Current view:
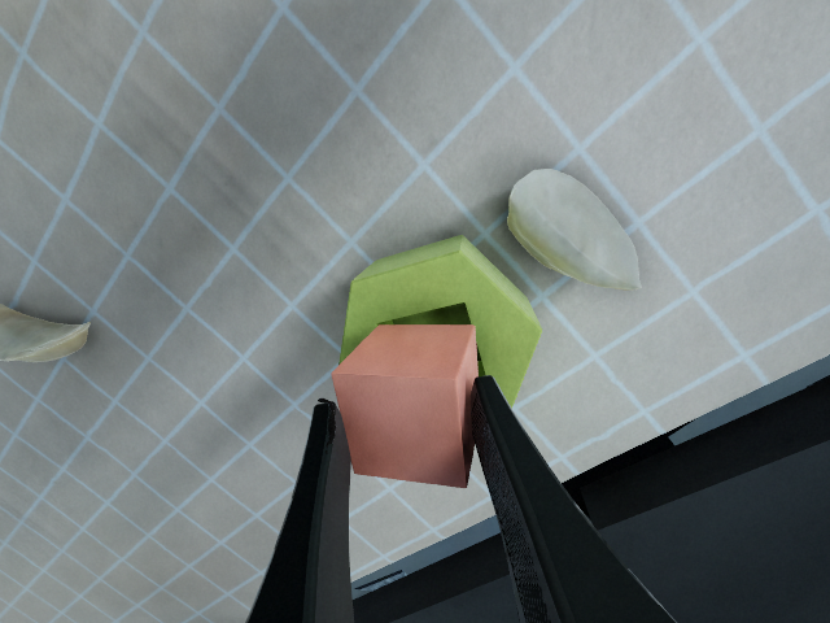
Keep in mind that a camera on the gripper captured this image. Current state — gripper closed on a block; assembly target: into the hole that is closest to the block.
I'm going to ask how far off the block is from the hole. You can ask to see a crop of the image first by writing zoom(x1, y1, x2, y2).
zoom(320, 230, 550, 460)
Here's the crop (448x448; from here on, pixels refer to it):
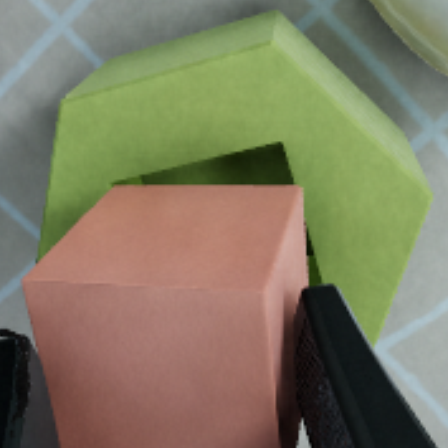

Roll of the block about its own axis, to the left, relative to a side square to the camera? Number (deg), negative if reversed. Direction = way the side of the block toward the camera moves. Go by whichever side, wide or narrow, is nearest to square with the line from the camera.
+29

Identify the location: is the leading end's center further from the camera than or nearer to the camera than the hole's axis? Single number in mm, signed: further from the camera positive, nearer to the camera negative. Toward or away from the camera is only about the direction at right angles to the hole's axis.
+0.2

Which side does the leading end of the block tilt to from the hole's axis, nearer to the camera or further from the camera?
Nearer

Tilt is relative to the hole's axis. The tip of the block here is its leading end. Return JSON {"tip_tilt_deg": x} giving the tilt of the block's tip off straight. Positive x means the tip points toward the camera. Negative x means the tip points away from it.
{"tip_tilt_deg": 2}

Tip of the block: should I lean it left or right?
Left.

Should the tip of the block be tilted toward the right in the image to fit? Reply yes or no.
no

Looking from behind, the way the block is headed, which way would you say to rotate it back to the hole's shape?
Counterclockwise.

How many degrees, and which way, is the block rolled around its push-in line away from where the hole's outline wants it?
11° clockwise.
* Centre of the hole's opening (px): (218, 243)
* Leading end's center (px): (214, 271)
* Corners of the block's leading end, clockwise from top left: (113, 184), (302, 183), (314, 358), (140, 345)
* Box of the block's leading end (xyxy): [113, 183, 314, 358]
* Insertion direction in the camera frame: [0.15, -0.35, 0.93]
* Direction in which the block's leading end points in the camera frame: [0.28, -0.35, 0.89]
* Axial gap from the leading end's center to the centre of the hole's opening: 10.5 mm
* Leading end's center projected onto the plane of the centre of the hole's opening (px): (219, 245)
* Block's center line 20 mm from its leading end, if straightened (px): (200, 335)
